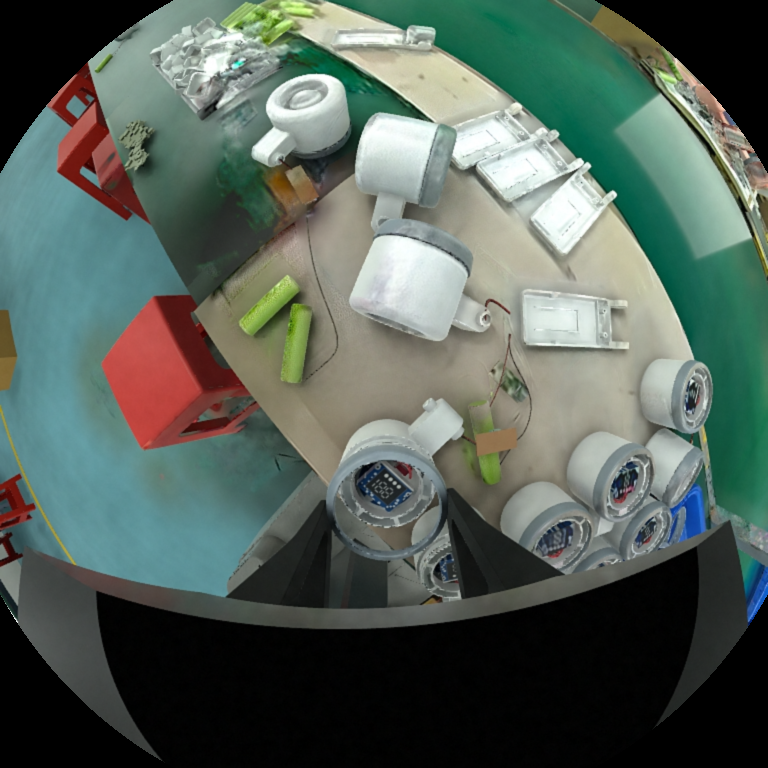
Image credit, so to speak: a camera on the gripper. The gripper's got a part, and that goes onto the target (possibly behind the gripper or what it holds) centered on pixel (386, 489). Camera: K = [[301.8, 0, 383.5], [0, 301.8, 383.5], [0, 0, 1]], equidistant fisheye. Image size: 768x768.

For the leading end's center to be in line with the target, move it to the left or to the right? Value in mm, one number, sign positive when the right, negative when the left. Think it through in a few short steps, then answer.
Leading end at (387, 502), target at (386, 489)
Gap along the axis ≈ 15.3 mm
Pushed straight on, it lands at (387, 489)
Its miss has a component of 0.4 px to the right
Scale that way ≈ 1.84 px/mm
Offset = 0.4 / 1.84 = 0.2 mm
Answer: -0.2
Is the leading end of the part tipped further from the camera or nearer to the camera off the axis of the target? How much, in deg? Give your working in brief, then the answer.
If it were straight, the part would be seen about 28° from end-on
It's seen about 22° from end-on
Its back end leans 28 - 22 = 6° nearer to the camera, so its leading end points further from the camera
Answer: Further, 6°
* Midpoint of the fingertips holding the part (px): (387, 503)
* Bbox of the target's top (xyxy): [339, 444, 433, 528]
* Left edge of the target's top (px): (339, 488)
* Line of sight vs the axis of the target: 26°
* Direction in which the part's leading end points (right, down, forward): [0.00, 0.01, 1.00]
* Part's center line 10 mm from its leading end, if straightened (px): (387, 512)
